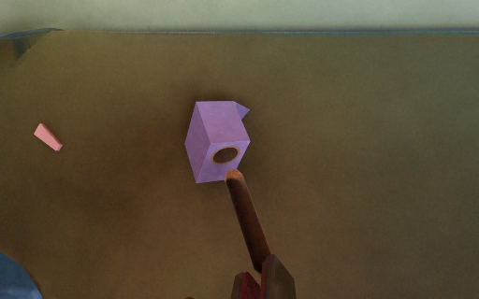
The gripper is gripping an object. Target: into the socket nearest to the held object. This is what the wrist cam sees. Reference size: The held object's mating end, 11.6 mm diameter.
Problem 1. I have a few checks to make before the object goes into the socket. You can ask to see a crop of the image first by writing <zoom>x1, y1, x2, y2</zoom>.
<zoom>160, 110, 280, 230</zoom>
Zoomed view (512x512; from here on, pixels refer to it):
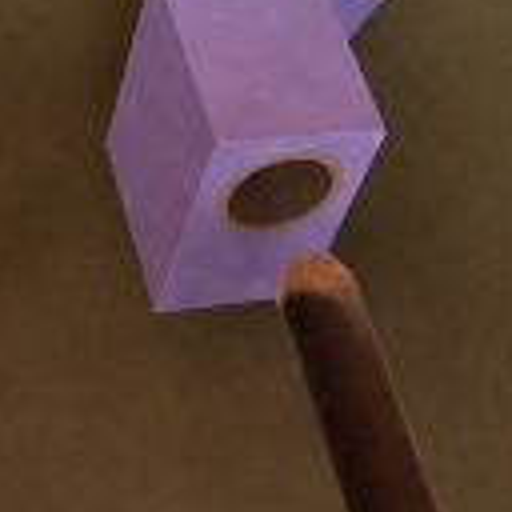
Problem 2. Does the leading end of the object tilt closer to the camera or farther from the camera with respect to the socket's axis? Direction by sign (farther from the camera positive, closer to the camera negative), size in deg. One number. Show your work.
If it were straight, the object would be seen about 61° from end-on
It's seen about 61° from end-on
Its back end leans 61 - 61 = 0°
Answer: 0
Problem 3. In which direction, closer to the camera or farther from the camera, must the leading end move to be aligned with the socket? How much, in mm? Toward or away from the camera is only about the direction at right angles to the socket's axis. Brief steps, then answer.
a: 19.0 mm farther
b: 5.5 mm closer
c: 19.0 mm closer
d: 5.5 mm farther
Leading end at (306, 265), socket at (280, 193)
Gap along the axis ≈ 16.7 mm
Pushed straight in, it lands at (273, 175)
Its miss has a component of 19.3 px closer to the camera
Scale that way ≈ 3.49 px/mm
Offset = 19.3 / 3.49 = 5.5 mm
Answer: d
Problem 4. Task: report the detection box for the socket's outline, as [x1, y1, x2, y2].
[226, 158, 333, 226]
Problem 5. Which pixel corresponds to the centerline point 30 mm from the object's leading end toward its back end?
(370, 448)
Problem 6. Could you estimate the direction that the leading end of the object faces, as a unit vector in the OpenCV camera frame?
[-0.30, -0.79, 0.54]
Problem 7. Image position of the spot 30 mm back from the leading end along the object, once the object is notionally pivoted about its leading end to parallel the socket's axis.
(373, 447)
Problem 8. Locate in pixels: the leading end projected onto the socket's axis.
(313, 281)
